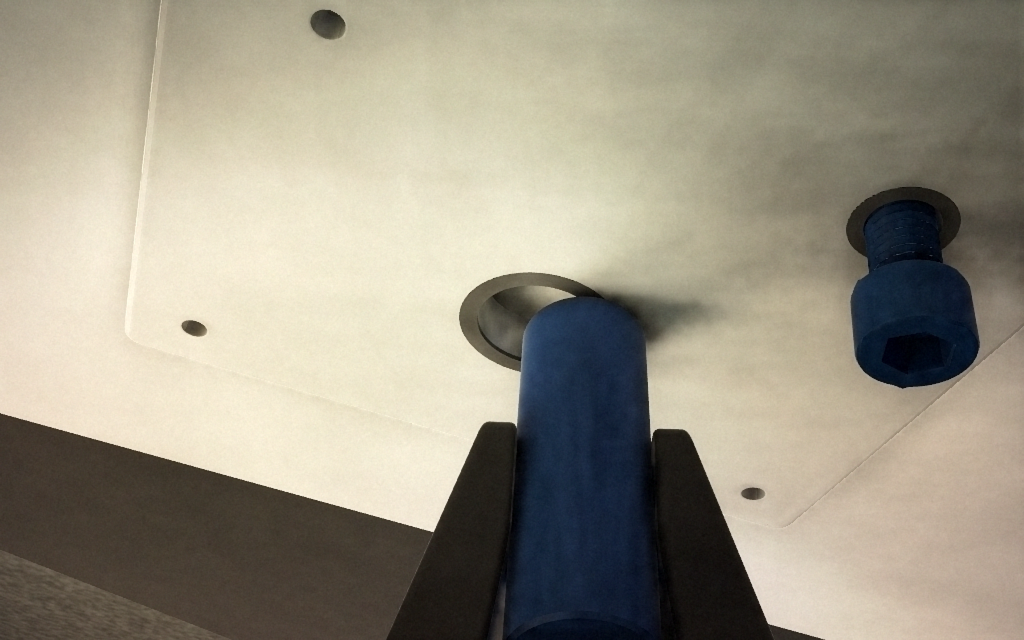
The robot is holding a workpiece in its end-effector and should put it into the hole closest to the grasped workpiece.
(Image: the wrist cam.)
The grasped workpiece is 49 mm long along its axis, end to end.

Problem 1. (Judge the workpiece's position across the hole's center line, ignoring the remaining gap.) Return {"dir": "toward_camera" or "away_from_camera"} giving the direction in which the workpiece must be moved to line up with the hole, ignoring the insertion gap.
{"dir": "away_from_camera"}

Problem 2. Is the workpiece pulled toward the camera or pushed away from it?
pulled

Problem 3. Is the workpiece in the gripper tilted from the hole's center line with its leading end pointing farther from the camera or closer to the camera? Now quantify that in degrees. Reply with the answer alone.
10 deg farther

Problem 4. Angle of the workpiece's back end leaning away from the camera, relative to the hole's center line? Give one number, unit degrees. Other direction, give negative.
-10

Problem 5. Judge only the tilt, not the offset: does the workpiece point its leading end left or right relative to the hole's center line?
left

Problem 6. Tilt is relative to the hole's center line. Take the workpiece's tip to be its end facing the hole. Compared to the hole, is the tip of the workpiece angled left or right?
Left.
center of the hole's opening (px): (539, 326)
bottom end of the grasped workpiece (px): (584, 341)
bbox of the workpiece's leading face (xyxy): [523, 294, 645, 385]
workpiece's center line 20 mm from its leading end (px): (583, 451)
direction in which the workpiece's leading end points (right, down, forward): [0.05, -0.65, 0.76]
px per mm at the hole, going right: 7.3
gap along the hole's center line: 2.6 mm
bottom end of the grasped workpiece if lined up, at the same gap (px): (537, 341)
